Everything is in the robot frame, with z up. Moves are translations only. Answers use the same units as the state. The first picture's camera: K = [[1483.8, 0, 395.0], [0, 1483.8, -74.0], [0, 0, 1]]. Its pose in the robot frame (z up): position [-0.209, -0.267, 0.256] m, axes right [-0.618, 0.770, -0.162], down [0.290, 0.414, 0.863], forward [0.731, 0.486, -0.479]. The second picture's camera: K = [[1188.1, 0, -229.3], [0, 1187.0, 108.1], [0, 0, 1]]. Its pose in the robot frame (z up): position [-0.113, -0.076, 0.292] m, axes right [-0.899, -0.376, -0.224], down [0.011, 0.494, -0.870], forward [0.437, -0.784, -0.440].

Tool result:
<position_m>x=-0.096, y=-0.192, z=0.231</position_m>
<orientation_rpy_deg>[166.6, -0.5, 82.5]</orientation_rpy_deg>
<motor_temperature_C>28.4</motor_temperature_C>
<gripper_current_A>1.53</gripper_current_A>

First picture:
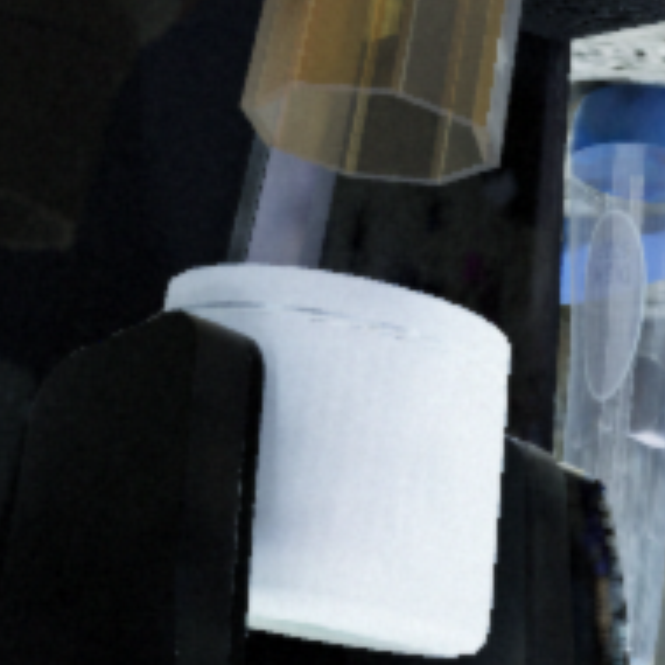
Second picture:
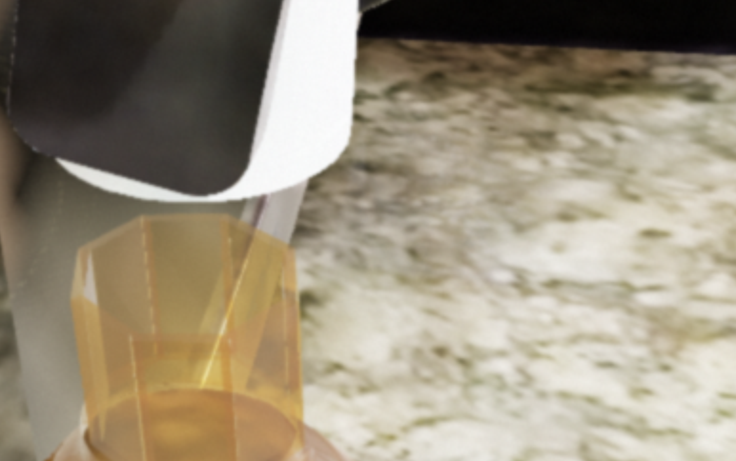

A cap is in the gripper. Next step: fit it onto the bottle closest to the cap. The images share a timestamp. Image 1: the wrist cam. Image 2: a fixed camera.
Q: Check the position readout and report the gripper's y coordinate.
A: -0.192 m
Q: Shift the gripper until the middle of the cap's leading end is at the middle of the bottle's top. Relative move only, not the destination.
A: x=0.002, y=0.001, z=-0.019
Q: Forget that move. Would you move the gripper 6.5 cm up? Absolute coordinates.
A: x=-0.096, y=-0.192, z=0.296
